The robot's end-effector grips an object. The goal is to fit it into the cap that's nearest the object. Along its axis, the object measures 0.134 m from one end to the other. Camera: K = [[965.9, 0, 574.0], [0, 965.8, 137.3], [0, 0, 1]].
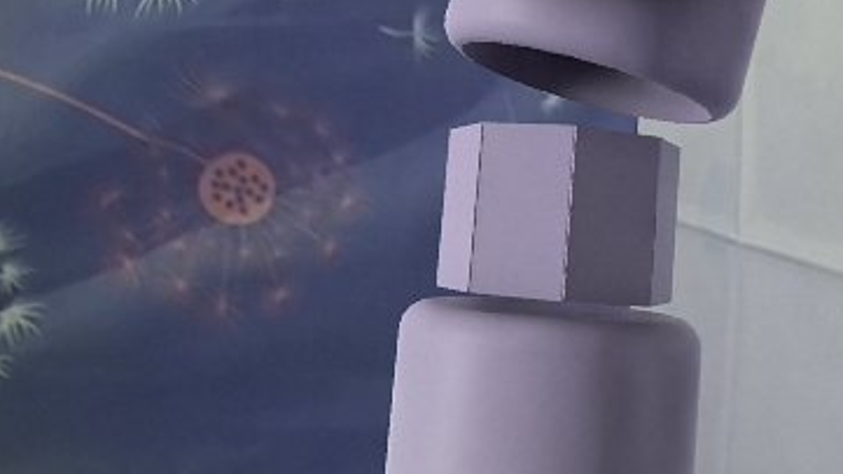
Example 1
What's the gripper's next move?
Tilt the object's back end 11.2° left, pivoting on its leading end. Move the object 2.6 mm to the near side. Then slide it straight in.
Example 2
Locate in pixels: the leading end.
(566, 138)
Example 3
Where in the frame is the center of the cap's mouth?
(585, 84)
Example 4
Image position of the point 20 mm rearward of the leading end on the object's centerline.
(544, 418)
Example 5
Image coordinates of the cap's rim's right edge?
(710, 119)
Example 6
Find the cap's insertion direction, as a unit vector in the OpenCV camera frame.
[0.27, -0.96, 0.10]
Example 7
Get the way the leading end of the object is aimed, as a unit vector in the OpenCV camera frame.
[0.08, -0.99, 0.11]
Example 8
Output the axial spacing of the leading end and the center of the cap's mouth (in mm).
3.9 mm
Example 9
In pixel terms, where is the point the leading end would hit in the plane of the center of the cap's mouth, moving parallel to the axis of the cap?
(580, 88)
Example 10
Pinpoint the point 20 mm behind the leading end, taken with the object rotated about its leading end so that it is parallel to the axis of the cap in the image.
(490, 408)
